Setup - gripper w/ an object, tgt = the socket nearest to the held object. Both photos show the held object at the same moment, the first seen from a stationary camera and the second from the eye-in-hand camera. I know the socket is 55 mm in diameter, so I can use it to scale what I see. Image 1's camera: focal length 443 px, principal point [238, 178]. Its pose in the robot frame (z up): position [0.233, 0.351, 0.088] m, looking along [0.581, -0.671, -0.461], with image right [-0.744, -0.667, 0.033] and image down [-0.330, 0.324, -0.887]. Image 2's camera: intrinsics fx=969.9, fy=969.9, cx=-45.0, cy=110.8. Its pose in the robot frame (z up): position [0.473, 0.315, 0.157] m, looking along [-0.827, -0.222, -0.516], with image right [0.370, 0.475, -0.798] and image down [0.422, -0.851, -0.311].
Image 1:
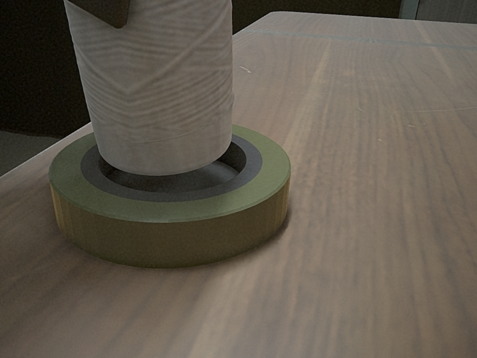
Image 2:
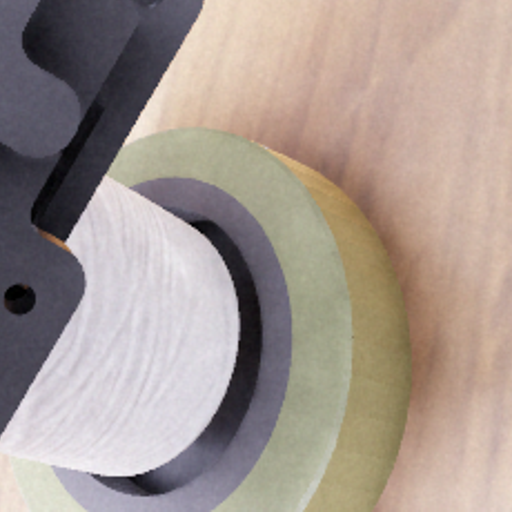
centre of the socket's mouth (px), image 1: [173, 157]
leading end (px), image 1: [167, 146]
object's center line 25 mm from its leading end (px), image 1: [159, 81]
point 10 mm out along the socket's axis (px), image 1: [172, 132]
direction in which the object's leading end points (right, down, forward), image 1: [0.02, 0.85, 0.52]
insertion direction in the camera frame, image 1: [-0.03, 0.89, 0.46]
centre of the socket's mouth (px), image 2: [143, 344]
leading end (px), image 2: [138, 344]
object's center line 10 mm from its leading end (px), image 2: [102, 329]
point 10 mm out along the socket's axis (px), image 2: [106, 334]
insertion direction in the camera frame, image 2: [0.80, 0.31, 0.52]
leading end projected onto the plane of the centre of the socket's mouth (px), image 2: [152, 347]
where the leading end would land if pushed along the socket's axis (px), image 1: [167, 155]

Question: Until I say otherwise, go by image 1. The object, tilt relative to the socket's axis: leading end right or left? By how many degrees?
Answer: 3° right

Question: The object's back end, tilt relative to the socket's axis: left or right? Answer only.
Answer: left

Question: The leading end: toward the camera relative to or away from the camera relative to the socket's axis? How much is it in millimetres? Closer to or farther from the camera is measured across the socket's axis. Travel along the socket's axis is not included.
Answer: 1.3 mm away

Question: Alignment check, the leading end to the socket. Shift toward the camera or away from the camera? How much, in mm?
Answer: 1.3 mm toward

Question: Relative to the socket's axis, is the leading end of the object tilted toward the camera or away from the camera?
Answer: away

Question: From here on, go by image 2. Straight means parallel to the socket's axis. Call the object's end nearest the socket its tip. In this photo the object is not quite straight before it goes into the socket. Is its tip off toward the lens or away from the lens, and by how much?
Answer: Away from the lens, 2°
